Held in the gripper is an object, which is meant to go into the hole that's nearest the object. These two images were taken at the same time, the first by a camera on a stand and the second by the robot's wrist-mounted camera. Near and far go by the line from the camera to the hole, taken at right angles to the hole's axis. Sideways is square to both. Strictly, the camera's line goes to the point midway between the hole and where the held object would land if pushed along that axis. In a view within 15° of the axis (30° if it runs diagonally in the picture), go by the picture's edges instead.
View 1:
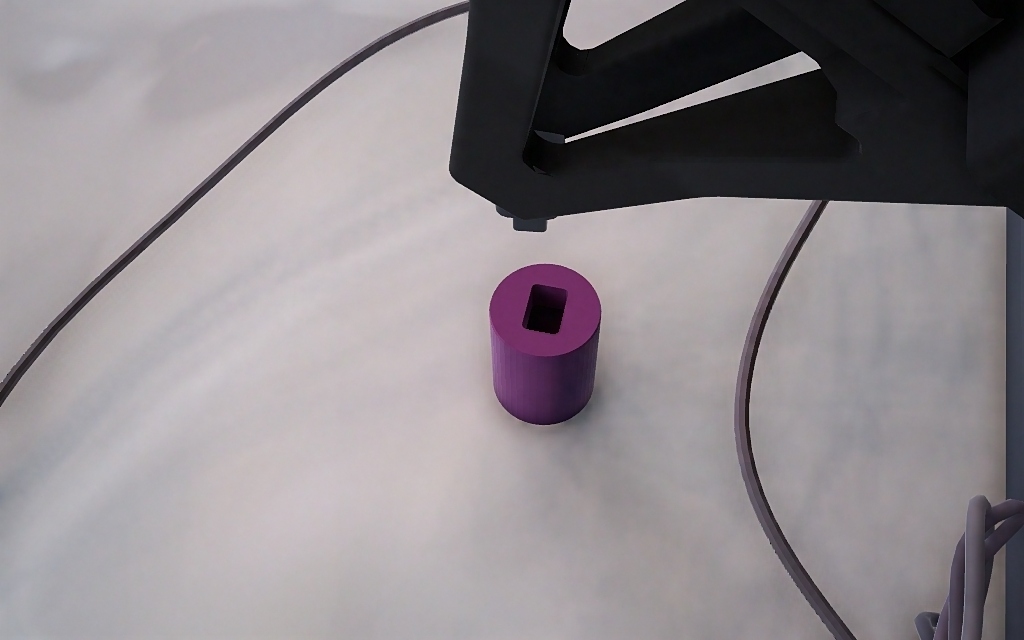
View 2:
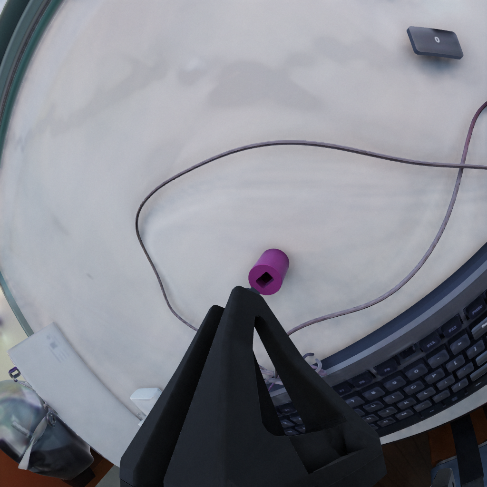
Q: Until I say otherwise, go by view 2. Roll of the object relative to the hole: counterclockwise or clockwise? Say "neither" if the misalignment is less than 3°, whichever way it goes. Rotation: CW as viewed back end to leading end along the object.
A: Counterclockwise

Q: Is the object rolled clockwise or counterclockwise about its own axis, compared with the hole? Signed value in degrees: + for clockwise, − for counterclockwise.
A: -7

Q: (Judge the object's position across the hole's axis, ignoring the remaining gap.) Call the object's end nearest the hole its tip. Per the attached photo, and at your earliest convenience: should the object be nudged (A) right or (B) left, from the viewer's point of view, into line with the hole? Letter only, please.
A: A

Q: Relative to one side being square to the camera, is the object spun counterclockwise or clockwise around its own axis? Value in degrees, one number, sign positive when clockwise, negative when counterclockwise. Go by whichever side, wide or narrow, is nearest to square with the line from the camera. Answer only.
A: 9

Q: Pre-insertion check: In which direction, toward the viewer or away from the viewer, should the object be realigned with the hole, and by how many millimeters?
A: Away from the viewer, 3.6 mm

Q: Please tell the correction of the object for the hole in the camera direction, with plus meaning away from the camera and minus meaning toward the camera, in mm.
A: +3.6 mm

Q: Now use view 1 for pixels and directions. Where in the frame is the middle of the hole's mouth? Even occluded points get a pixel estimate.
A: [545, 308]

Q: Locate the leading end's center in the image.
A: [531, 210]

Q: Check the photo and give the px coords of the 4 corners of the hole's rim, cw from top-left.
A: [532, 283], [569, 289], [558, 335], [520, 328]

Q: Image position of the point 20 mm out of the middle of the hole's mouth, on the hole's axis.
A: [546, 242]

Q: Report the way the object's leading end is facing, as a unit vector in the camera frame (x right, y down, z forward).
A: [0.02, 0.55, 0.84]

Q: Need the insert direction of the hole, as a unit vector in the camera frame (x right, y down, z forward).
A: [0.01, 0.53, 0.85]

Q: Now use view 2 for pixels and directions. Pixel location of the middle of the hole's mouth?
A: [264, 280]

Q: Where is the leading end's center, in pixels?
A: [251, 295]

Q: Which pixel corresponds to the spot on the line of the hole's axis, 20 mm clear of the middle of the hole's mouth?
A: [254, 298]

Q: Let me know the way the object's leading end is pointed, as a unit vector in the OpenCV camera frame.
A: [0.33, -0.30, 0.89]

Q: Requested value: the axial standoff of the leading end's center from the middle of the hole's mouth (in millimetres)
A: 24.0 mm

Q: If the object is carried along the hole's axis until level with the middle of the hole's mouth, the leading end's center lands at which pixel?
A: [264, 273]

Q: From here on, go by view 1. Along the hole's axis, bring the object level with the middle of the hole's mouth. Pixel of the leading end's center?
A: [531, 292]
